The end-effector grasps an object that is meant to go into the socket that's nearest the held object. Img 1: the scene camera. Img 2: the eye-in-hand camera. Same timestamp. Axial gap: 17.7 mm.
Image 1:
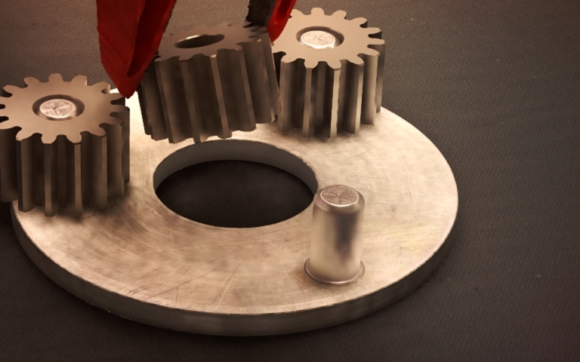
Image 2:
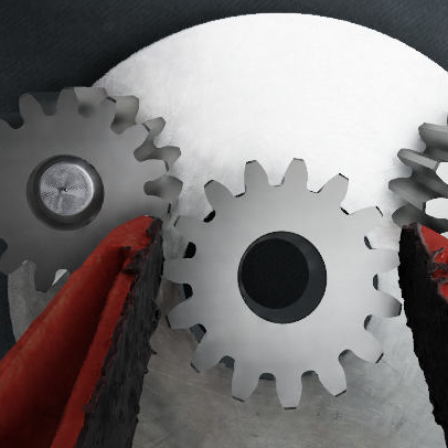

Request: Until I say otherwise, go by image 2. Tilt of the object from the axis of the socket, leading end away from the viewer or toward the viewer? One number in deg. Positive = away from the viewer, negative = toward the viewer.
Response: 18.1
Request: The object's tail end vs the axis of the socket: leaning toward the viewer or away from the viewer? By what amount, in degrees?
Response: 18.1° toward
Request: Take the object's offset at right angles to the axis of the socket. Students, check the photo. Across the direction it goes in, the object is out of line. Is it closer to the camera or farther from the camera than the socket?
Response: Closer
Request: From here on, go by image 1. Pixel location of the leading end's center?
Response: [213, 121]
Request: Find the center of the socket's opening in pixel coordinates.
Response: [235, 182]
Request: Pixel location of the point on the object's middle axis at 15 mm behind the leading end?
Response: [205, 74]
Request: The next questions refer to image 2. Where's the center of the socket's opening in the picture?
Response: [278, 284]
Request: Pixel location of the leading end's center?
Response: [274, 273]
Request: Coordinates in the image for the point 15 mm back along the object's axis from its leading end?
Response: [278, 274]
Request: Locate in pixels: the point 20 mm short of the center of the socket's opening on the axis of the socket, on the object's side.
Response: [286, 318]
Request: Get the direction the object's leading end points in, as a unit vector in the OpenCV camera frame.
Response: [0.00, 0.24, 0.97]
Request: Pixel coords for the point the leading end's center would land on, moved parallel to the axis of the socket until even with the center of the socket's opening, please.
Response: [269, 248]
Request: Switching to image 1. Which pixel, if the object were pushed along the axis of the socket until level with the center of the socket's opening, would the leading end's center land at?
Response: [212, 170]
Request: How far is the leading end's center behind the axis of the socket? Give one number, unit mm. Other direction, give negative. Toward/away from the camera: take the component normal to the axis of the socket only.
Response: 6.3
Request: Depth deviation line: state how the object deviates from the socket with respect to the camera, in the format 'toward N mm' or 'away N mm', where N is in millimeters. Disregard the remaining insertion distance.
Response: away 6.3 mm
